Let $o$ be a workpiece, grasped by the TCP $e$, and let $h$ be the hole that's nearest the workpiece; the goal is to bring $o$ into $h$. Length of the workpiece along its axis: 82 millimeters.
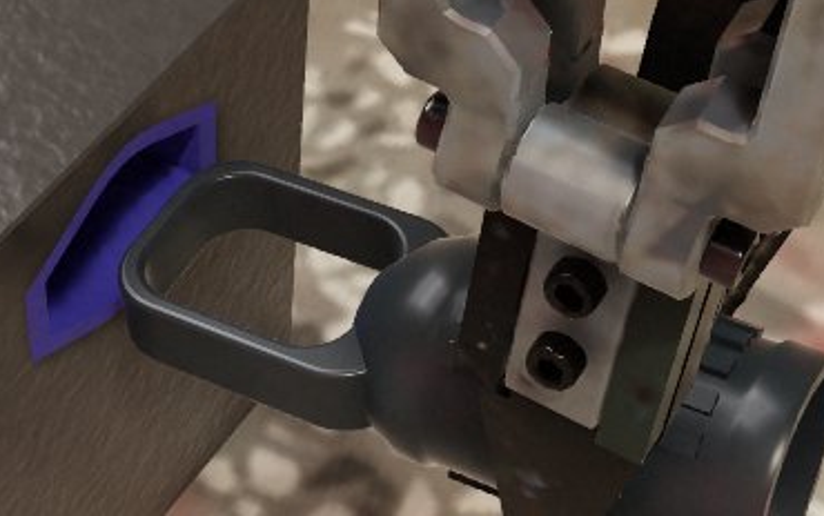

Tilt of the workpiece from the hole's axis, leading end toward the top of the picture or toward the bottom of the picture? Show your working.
Leading end at (159, 241)
50 mm back along its center line: (523, 375)
If it were straight, that would be at (507, 436)
The difference has a component of 60.1 px toward the top of the picture
At about 8.71 px/mm, that's 60.1 / 8.71 = 6.9 mm
Its tail end leans asin(6.9 / 50) = 8° that way, so its leading end points toward the bottom of the picture
=> Down
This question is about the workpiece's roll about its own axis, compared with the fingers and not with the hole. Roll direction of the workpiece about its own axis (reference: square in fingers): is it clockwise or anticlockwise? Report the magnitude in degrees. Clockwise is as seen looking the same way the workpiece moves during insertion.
4° anticlockwise
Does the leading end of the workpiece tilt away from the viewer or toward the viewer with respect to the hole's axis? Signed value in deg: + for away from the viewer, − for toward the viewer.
+6
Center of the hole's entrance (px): (126, 228)
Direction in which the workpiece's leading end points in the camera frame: [-0.84, -0.27, 0.48]
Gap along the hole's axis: 4.8 mm
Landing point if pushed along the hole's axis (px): (129, 224)
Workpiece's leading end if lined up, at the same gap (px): (156, 245)
